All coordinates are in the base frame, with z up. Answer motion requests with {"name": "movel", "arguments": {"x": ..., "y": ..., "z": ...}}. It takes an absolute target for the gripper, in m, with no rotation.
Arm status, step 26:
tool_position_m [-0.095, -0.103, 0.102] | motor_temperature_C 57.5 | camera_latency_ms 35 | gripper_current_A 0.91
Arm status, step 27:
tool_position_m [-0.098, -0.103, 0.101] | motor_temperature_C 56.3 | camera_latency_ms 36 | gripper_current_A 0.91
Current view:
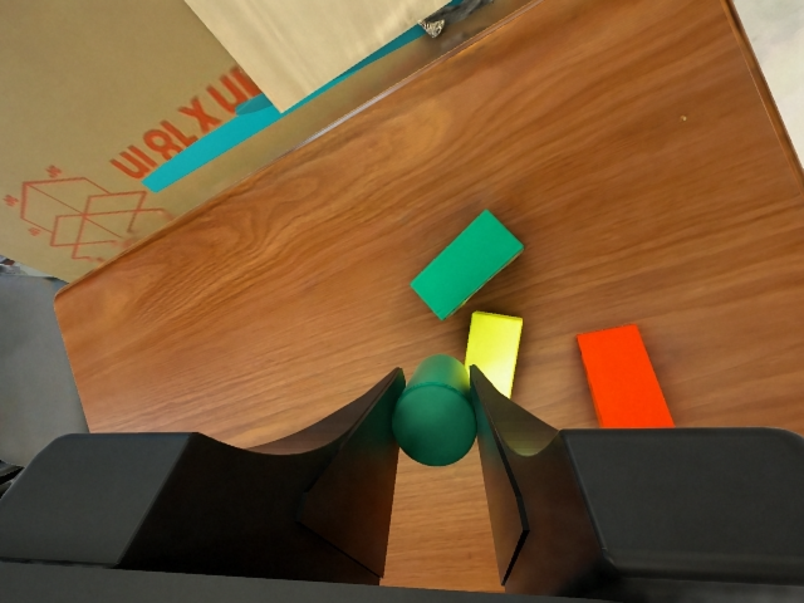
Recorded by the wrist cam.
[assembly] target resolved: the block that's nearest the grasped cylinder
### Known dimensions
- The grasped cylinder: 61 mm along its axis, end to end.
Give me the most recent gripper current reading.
0.91 A
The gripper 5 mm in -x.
{"name": "movel", "arguments": {"x": -0.103, "y": -0.103, "z": 0.101}}
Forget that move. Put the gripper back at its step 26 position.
{"name": "movel", "arguments": {"x": -0.095, "y": -0.103, "z": 0.102}}
